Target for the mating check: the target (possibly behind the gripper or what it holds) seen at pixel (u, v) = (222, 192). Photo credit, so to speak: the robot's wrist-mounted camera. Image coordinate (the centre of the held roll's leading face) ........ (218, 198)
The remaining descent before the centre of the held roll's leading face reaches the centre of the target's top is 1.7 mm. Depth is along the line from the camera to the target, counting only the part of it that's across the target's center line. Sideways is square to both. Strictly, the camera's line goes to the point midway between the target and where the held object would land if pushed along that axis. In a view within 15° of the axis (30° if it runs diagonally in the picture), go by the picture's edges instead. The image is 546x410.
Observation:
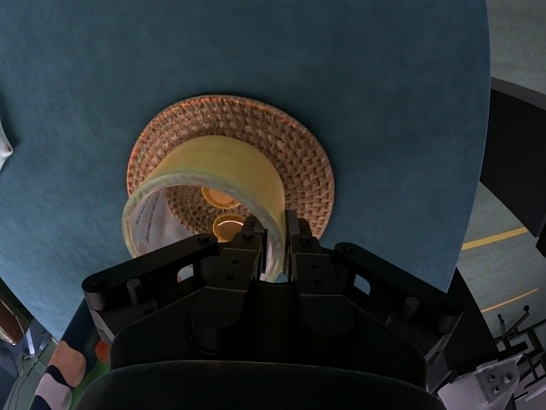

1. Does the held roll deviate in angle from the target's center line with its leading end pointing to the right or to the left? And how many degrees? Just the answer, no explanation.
0°

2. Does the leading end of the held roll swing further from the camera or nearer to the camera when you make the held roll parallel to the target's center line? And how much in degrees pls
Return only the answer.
0°

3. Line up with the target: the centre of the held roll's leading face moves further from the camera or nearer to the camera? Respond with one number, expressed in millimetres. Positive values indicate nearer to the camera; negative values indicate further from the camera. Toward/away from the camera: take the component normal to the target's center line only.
4.9

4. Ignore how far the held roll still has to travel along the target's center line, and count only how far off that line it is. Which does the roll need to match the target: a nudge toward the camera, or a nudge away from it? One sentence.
It needs a nudge toward the camera.

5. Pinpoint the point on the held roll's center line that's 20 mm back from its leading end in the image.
(211, 215)

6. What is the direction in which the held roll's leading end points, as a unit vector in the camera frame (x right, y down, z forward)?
[0.04, -0.53, 0.85]

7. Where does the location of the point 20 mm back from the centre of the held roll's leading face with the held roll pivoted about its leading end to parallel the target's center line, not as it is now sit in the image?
(211, 215)

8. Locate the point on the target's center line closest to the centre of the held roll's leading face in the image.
(221, 193)

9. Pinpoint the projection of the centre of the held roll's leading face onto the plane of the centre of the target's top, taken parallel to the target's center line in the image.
(218, 197)
